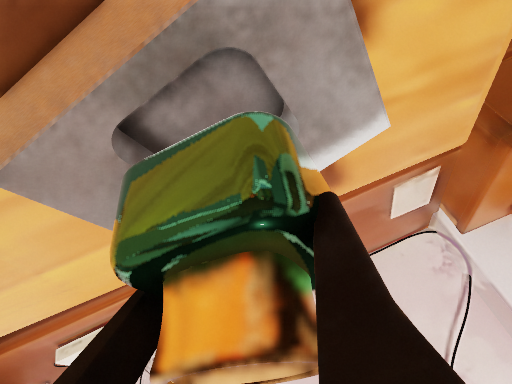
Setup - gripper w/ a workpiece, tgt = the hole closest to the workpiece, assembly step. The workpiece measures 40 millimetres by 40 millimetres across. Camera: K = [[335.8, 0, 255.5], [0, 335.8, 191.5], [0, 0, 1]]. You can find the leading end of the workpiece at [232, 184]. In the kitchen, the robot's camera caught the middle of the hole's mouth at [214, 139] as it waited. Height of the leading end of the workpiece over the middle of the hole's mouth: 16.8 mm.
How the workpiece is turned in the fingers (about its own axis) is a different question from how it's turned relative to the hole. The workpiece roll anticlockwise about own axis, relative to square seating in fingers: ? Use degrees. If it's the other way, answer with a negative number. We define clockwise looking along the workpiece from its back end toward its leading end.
0

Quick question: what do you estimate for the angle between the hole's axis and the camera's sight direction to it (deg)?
43

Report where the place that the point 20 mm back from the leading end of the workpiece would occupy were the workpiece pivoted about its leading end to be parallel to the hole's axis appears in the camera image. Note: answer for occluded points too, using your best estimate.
[259, 256]

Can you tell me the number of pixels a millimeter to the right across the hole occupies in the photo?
3.7

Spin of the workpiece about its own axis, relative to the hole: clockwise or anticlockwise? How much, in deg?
2 degrees clockwise

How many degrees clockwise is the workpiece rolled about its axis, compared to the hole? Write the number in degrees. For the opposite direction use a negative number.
+2

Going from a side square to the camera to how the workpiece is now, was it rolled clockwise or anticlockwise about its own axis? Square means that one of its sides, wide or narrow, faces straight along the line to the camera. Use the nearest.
Anticlockwise

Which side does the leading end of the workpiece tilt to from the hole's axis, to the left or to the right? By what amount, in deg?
13 degrees right

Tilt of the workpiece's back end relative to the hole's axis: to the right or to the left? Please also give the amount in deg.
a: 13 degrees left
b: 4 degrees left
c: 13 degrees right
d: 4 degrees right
a

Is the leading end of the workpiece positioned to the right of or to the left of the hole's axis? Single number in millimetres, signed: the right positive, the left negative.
0

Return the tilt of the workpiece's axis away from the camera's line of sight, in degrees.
53

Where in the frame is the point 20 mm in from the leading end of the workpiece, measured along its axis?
[238, 262]

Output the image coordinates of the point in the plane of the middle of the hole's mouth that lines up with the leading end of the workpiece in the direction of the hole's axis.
[215, 138]

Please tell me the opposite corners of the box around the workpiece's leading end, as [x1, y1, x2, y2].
[107, 91, 335, 238]

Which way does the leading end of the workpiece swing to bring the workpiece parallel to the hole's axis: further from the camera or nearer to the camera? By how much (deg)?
1 degree further

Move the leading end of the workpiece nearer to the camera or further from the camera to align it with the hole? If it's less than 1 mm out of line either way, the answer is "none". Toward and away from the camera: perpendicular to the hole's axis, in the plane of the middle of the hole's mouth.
none

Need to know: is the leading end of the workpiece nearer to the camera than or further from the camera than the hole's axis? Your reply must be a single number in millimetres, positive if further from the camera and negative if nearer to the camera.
0
